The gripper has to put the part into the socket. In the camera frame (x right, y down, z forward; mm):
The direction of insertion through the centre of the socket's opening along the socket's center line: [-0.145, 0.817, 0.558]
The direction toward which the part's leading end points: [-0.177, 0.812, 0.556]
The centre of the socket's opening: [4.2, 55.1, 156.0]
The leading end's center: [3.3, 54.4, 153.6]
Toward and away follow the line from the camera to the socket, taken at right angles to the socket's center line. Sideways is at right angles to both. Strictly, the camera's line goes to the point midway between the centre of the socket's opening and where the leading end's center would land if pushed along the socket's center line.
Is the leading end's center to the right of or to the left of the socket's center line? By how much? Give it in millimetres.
Left, 0.8 mm
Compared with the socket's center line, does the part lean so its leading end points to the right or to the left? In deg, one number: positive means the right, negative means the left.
-2
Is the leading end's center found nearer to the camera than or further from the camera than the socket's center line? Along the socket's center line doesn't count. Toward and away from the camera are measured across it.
Nearer
